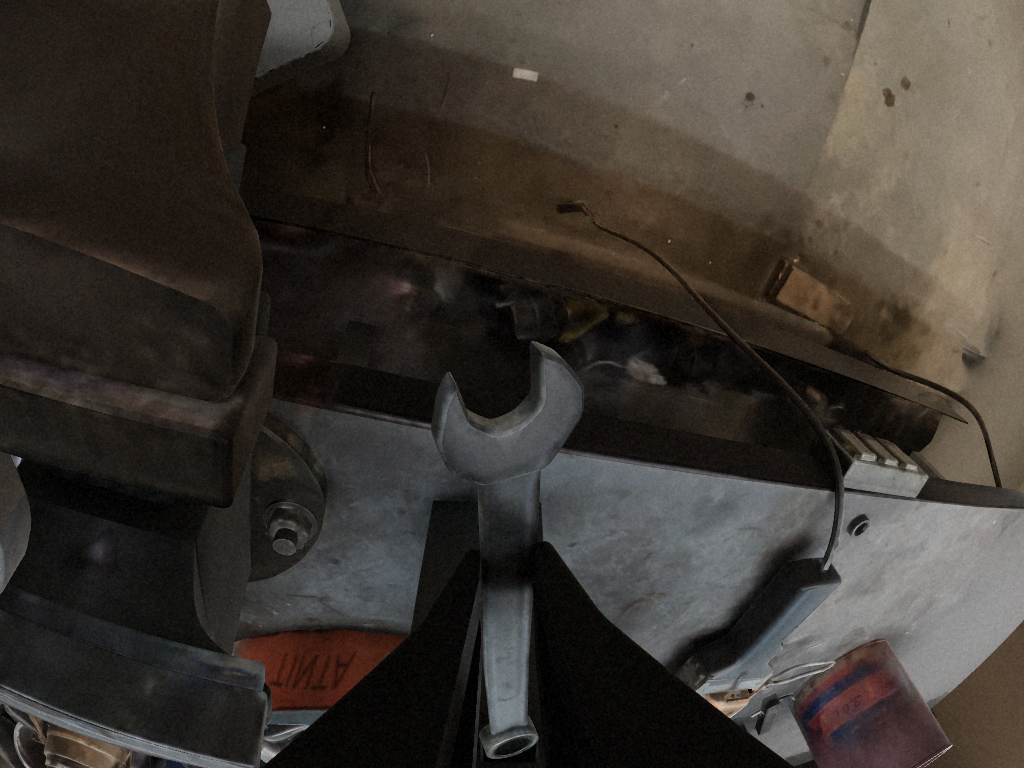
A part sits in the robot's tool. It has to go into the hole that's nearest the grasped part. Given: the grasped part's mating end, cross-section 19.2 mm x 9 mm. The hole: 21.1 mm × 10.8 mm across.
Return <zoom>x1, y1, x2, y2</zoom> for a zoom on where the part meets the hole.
<zoom>430, 628, 570, 768</zoom>
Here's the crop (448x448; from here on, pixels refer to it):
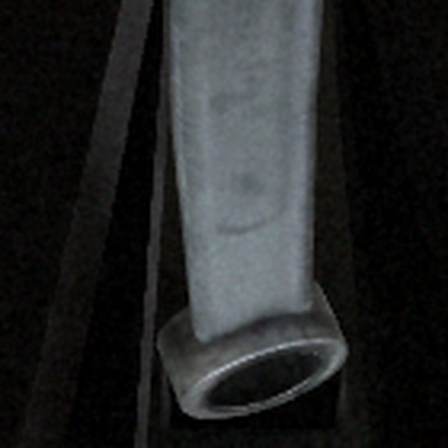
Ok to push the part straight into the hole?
No. Twist the part 20.7 deg clockwise, as seen from its rear end. Then guide it straight in.
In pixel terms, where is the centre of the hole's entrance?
[253, 387]
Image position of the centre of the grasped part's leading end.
[251, 378]
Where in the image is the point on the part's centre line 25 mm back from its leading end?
[252, 295]
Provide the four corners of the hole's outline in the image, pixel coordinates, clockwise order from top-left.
[163, 344], [345, 346], [347, 428], [159, 426]
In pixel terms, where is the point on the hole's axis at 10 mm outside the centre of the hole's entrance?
[254, 358]
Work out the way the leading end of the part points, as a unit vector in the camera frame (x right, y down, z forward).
[-0.01, 0.87, 0.50]
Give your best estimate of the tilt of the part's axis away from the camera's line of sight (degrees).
21.0
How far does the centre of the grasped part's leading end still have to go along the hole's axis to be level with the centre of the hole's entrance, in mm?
3.5 mm
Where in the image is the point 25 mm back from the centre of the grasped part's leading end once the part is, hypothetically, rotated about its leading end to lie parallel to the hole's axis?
[252, 296]
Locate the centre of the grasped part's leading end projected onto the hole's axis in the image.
[254, 377]
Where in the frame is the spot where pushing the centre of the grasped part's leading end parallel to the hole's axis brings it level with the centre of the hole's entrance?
[251, 388]
